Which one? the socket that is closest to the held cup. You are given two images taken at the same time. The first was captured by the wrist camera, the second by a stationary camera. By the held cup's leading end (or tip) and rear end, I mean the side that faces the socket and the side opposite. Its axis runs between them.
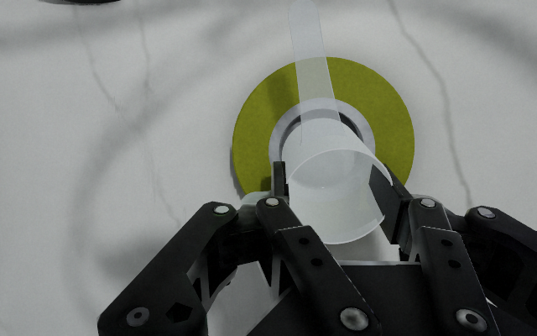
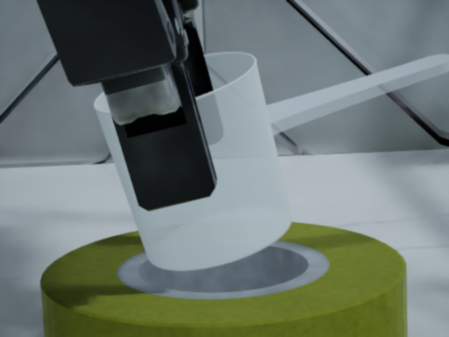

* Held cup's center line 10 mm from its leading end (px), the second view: (211, 207)
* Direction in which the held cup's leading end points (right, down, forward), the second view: [0.26, 0.92, 0.30]
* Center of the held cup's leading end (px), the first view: (320, 154)
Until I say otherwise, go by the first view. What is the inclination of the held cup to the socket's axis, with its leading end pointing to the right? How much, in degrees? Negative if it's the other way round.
-5
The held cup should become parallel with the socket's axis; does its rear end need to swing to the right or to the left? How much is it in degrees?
Left, 5 deg
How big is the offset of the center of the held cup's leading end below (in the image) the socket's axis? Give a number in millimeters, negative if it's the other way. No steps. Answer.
0.4
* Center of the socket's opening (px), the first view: (321, 151)
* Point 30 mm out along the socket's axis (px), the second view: (218, 165)
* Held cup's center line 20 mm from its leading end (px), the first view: (326, 170)
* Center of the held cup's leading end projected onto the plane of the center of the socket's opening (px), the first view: (319, 152)
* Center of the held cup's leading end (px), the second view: (220, 239)
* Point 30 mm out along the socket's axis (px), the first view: (325, 162)
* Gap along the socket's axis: 7.9 mm
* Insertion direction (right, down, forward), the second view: [0.04, 0.97, 0.23]
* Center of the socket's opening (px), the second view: (223, 266)
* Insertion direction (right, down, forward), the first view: [0.08, -0.22, 0.97]
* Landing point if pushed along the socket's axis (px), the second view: (221, 265)
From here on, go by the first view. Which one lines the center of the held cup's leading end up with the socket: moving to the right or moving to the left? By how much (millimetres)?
Right, 1.0 mm
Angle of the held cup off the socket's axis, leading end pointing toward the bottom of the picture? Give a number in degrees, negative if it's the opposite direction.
-13
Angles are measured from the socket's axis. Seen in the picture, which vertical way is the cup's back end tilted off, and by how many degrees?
Down, 13°
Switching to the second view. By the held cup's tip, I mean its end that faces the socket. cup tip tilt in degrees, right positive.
13
